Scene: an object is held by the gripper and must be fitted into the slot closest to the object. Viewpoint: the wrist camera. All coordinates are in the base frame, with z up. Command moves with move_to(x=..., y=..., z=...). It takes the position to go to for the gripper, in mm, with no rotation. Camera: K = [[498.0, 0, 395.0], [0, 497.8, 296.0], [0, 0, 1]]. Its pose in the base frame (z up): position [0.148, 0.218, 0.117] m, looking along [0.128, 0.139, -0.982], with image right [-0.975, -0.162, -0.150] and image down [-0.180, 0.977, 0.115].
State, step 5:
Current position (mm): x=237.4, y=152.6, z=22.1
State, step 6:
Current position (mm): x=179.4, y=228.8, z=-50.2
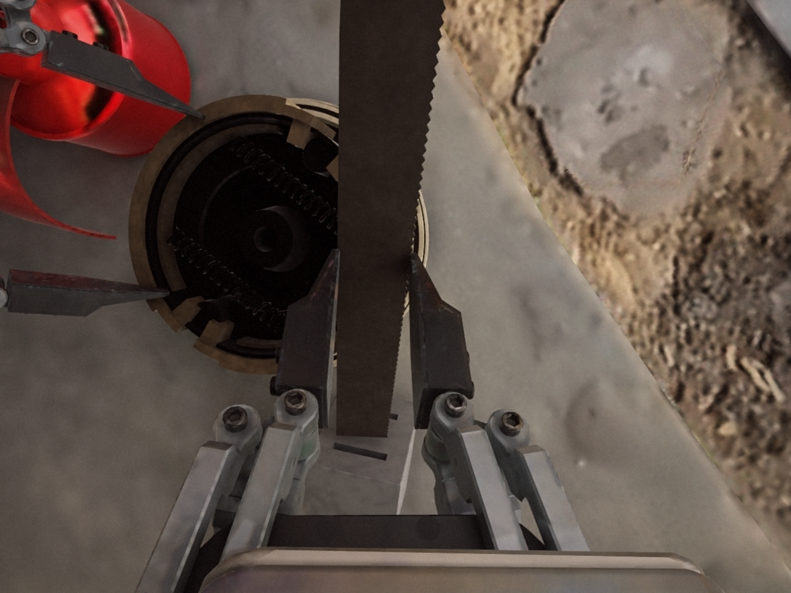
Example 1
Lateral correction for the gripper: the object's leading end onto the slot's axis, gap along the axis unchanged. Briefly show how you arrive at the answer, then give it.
Now at x=179.4, y=228.8, z=-50.2
Move by x=-0.2, y=1.4, z=3.0
x: 179.4 - 0.2 = 179.2
y: 228.8 + 1.4 = 230.2
z: -50.2 + 3.0 = -47.2
Answer: move_to(x=179.2, y=230.2, z=-47.2)
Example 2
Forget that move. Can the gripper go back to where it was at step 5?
move_to(x=237.4, y=152.6, z=22.1)
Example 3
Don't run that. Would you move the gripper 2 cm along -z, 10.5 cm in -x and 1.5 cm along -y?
move_to(x=74.4, y=213.8, z=-70.2)
